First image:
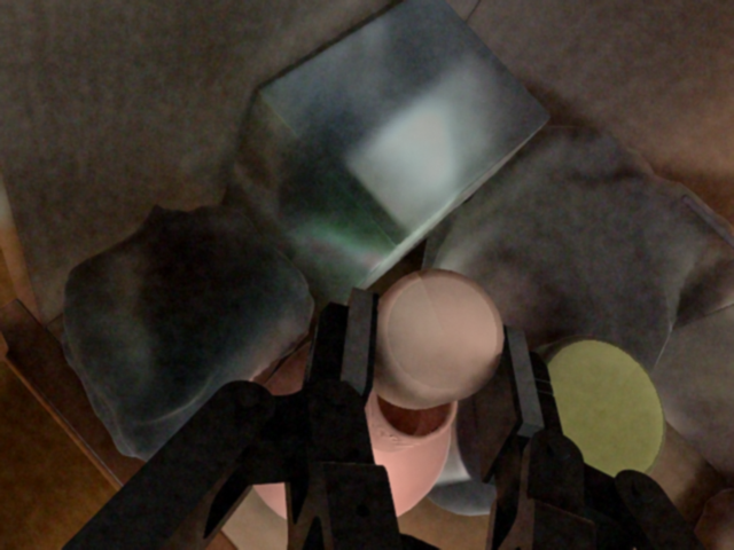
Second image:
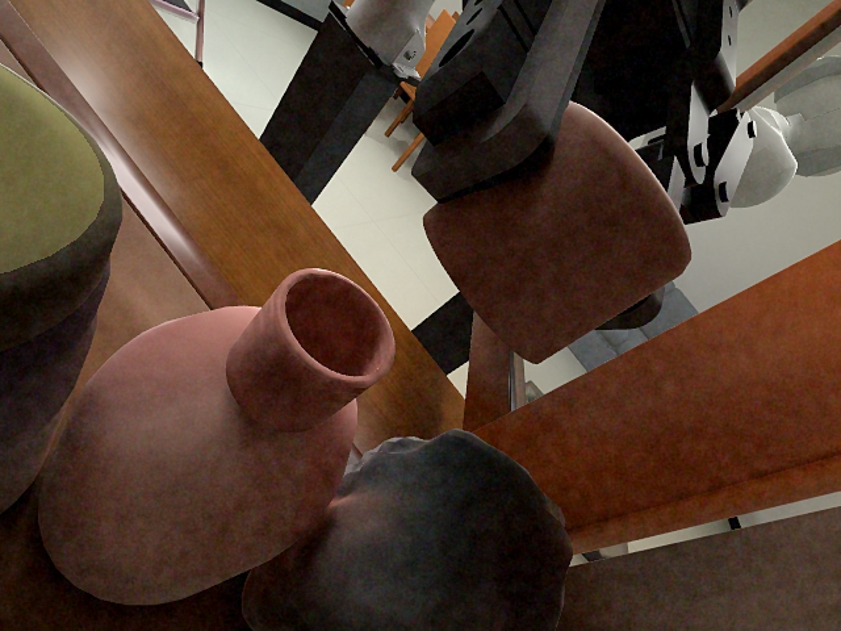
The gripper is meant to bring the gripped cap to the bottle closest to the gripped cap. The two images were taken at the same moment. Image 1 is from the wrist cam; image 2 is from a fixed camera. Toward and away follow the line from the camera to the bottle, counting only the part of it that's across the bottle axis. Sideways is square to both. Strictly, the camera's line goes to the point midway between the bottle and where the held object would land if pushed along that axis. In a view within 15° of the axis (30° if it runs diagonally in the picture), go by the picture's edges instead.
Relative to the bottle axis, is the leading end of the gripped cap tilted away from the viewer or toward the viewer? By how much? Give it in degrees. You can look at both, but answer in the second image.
toward, 10°
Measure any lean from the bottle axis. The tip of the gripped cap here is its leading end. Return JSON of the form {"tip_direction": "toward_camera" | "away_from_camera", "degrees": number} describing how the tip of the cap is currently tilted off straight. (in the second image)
{"tip_direction": "toward_camera", "degrees": 10}
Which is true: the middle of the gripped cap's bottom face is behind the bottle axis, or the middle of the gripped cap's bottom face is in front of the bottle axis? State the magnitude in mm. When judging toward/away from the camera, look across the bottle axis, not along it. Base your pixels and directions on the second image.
behind, 2.6 mm
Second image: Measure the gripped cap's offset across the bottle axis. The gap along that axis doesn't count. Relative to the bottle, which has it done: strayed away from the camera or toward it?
away
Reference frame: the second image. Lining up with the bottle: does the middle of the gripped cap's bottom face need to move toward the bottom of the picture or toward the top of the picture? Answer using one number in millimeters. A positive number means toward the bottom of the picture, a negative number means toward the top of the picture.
-13.1
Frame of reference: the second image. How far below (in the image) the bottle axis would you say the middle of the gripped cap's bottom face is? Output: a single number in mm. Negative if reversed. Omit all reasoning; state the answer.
13.1
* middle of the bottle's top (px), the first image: (414, 394)
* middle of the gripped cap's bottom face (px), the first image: (415, 348)
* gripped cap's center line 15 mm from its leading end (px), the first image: (429, 340)
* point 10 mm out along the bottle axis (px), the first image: (427, 388)
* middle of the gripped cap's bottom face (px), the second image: (485, 285)
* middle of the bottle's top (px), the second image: (341, 323)
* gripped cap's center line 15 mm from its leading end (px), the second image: (555, 231)
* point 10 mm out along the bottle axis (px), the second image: (368, 297)
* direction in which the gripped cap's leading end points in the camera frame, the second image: [-0.73, 0.57, 0.37]
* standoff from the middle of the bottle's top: 29.8 mm
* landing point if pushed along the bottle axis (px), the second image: (386, 362)
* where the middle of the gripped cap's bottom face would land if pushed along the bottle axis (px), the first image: (380, 372)
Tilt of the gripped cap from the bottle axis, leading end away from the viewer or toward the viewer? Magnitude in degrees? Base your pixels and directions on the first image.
away, 10°
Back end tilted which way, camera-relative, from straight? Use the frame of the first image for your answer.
Toward the camera.
